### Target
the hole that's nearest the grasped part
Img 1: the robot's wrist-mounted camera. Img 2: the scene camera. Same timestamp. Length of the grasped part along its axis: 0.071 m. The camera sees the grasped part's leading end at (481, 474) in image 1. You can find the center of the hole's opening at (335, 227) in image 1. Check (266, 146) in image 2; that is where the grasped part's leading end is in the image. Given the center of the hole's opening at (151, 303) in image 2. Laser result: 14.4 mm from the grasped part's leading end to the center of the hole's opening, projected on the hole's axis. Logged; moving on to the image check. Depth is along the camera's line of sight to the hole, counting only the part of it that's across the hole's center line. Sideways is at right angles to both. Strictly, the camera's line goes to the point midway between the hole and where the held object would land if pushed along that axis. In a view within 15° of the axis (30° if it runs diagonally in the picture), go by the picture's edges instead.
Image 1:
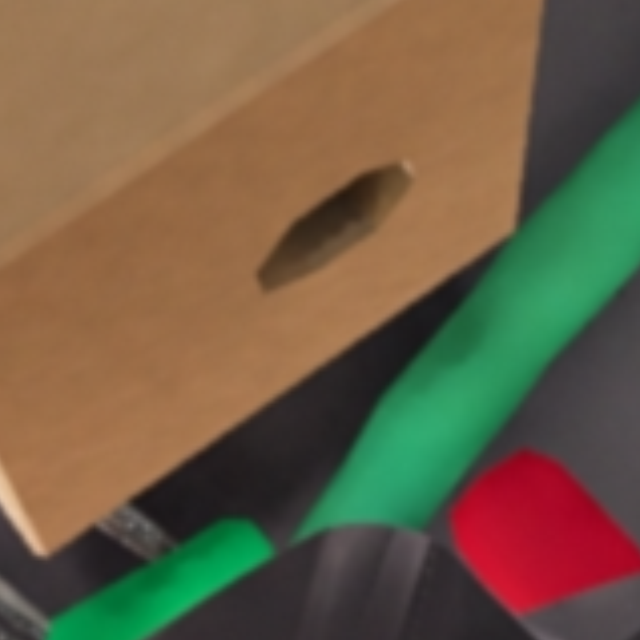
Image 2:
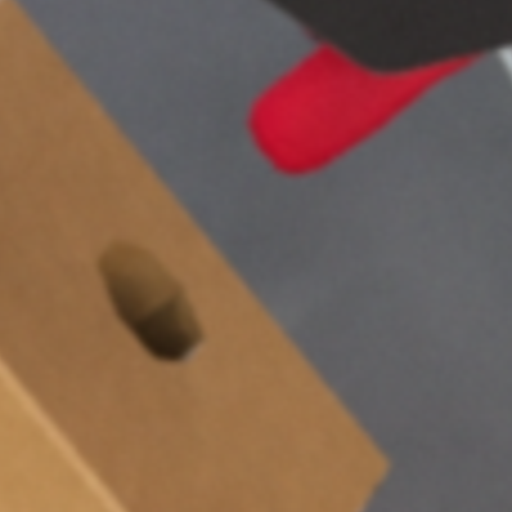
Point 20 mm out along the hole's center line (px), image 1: (596, 565)
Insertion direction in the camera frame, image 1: [-0.59, -0.77, 0.25]
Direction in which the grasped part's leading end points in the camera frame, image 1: [-0.61, -0.77, 0.21]
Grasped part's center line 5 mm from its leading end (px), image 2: (328, 105)
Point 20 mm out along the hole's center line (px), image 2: (386, 136)
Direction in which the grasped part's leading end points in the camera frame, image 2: [-0.74, 0.47, 0.48]
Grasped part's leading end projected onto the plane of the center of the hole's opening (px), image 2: (99, 267)
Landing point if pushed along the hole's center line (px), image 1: (290, 225)
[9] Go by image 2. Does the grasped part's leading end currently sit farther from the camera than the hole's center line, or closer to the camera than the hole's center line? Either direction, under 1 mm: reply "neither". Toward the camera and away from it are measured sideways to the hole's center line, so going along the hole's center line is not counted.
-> Closer
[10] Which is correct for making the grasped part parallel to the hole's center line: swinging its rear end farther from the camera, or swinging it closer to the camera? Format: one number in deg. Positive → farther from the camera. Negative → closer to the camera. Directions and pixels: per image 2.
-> -1.4
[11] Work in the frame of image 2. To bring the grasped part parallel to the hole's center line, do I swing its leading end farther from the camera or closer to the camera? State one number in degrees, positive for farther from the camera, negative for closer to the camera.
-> 1.4
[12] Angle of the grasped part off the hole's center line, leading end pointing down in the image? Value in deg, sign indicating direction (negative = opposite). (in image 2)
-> -1.8
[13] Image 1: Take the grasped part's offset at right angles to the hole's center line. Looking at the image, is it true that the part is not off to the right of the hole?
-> Yes
